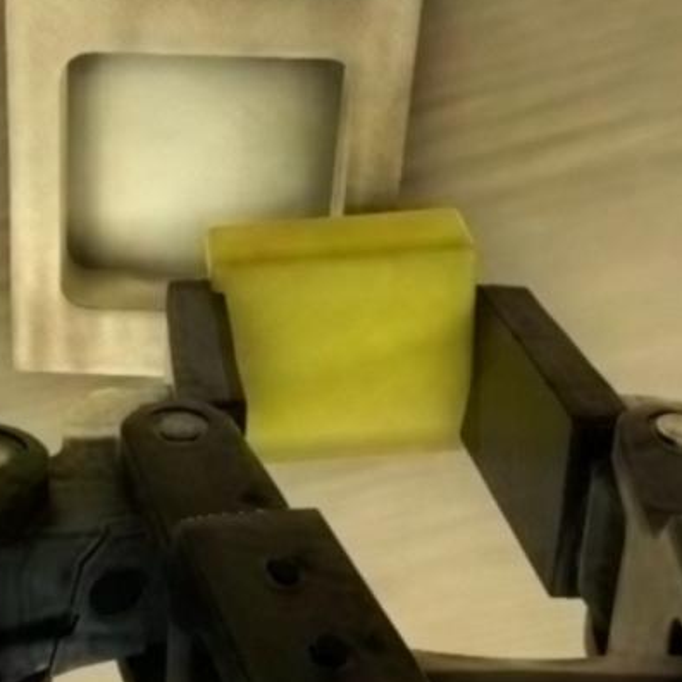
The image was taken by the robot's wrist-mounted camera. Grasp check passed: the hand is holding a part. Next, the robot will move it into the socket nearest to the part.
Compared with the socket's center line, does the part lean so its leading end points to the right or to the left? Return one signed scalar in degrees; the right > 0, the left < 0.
-2
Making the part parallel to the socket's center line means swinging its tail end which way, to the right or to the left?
Left
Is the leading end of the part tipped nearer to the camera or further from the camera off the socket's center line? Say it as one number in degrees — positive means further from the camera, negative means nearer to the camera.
-4
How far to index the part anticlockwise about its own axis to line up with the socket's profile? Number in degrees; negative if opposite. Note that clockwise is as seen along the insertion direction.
-6
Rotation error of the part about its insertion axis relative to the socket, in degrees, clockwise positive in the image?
-6
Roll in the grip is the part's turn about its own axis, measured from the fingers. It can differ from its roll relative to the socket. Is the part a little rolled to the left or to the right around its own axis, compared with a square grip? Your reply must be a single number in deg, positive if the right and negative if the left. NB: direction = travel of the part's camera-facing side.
-6
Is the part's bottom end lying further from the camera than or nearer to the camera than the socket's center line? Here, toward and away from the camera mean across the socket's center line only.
Further
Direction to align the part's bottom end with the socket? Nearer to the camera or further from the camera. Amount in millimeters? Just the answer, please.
Nearer, 16.4 mm
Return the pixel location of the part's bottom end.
x=332, y=315
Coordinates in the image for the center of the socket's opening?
x=202, y=189
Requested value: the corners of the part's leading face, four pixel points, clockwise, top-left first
x=204, y=223, x=458, y=203, x=451, y=401, x=218, y=417
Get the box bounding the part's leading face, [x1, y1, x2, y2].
[204, 203, 458, 417]
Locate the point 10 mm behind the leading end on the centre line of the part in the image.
x=344, y=360
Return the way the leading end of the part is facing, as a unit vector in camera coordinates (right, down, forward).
[0.02, -0.46, 0.89]
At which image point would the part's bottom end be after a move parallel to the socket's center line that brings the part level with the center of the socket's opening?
x=324, y=279
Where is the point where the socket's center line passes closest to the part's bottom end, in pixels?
x=203, y=222
